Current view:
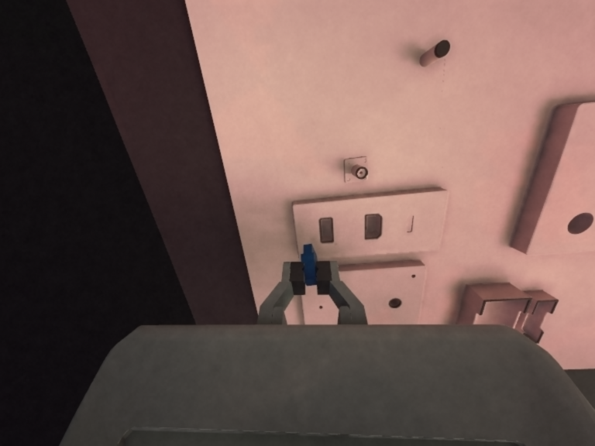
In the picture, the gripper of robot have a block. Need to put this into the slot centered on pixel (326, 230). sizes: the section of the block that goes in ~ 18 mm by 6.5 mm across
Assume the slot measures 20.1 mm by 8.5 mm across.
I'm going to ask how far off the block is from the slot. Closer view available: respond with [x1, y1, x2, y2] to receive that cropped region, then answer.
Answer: [260, 200, 360, 300]
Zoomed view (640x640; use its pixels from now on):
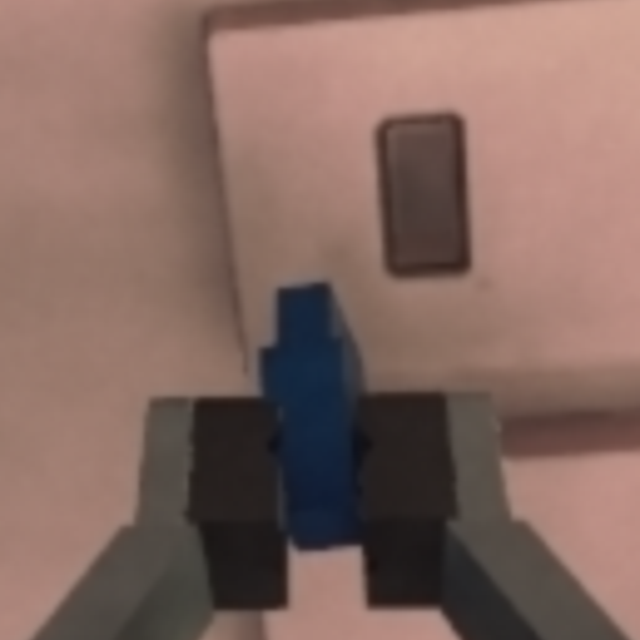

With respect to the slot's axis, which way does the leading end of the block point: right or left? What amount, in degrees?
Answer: Right, 4 deg

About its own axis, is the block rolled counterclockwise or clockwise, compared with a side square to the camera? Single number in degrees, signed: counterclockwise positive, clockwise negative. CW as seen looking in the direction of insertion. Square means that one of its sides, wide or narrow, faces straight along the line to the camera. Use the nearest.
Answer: 13

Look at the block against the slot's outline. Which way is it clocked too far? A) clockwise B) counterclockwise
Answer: B

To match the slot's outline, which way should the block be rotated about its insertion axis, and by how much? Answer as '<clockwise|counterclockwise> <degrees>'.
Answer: clockwise 10

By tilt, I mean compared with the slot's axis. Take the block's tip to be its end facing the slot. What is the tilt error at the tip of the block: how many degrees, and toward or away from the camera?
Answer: 26° toward the camera

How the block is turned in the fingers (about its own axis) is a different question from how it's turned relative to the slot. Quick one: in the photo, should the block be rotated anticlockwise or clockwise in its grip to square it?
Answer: It should be rotated clockwise in its grip.

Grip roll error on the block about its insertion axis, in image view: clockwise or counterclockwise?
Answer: counterclockwise

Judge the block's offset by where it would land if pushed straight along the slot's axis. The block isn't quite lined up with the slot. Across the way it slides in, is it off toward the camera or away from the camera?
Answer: away

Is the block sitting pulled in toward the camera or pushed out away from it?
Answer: Pushed out away from the camera, 8.0 mm.
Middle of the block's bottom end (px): (321, 326)
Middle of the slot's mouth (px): (425, 198)
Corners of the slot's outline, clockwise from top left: (385, 127), (455, 120), (462, 265), (396, 271)
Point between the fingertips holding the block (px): (321, 416)
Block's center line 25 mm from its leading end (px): (326, 523)
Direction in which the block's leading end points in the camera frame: [0.02, -0.75, 0.66]
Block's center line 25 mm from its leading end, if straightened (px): (327, 450)
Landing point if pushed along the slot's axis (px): (318, 268)
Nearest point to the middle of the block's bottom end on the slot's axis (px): (437, 250)
